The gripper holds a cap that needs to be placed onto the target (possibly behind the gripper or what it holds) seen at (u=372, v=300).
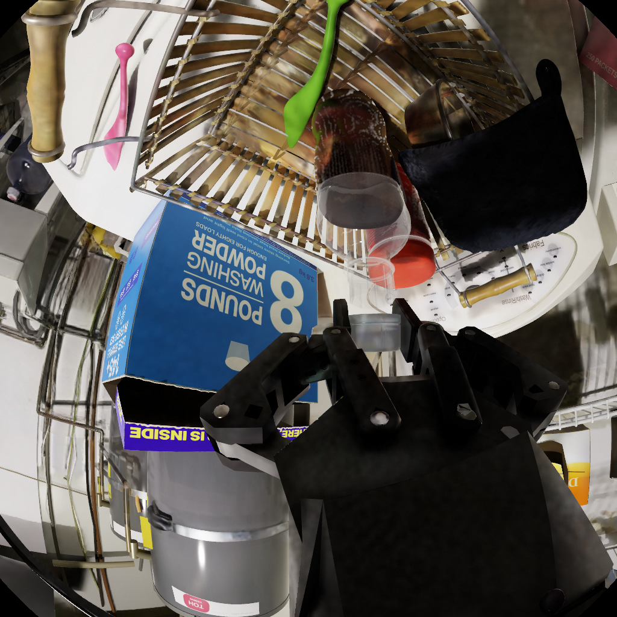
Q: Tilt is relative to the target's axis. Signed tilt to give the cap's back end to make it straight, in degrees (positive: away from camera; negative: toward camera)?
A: -16°

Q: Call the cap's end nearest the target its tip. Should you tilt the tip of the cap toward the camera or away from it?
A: away

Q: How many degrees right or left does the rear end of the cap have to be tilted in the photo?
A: 2° right.

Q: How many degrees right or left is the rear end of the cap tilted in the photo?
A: 2° left.
